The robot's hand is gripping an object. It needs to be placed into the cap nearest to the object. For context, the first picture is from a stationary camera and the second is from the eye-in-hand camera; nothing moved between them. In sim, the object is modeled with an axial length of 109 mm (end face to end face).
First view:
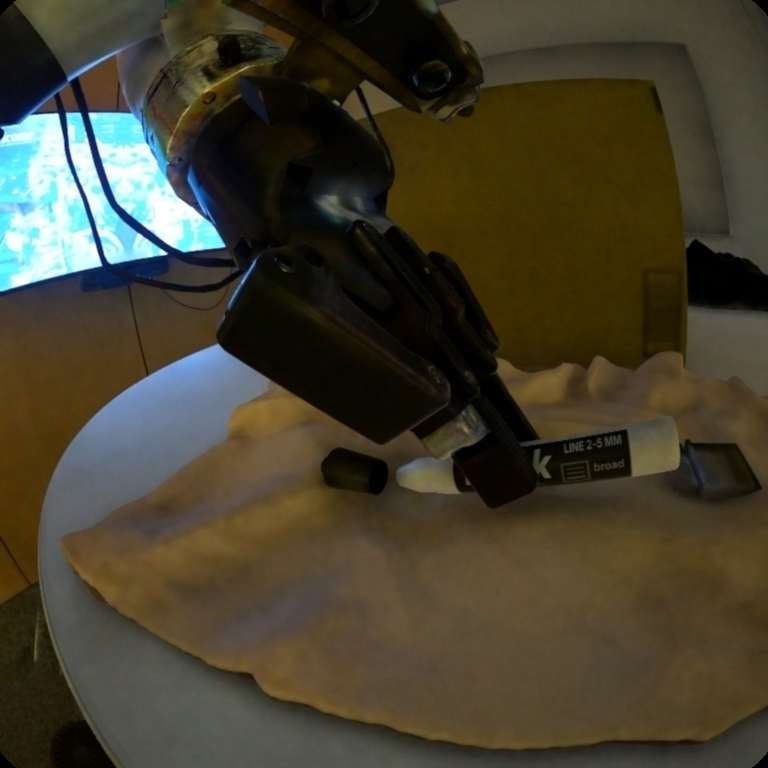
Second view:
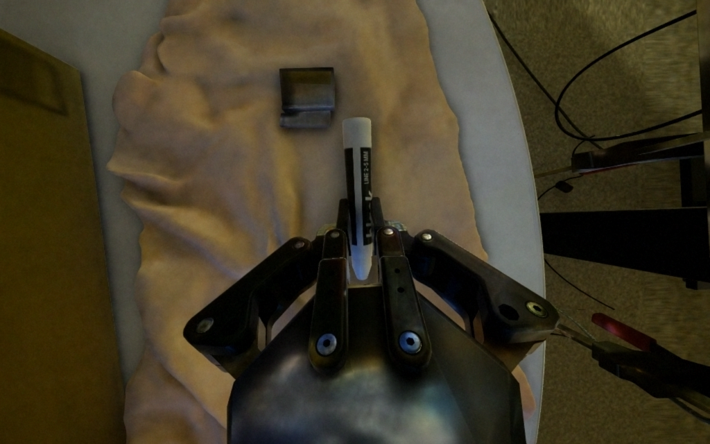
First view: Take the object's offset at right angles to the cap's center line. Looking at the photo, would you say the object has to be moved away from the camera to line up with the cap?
No
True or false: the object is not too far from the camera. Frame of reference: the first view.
False
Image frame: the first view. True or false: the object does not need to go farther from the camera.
True
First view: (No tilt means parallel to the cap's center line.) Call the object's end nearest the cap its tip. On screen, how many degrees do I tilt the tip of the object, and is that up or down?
12°, up
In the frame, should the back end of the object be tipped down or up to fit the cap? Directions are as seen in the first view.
down
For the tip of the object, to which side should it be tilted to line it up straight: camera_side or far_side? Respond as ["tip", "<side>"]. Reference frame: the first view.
["tip", "camera_side"]
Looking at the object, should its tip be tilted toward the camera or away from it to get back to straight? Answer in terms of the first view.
toward
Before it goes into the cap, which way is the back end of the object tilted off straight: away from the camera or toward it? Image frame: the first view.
The back end is tilted 8° toward the camera.
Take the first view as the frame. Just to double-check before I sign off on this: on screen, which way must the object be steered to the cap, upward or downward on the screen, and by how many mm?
Downward, 3 mm
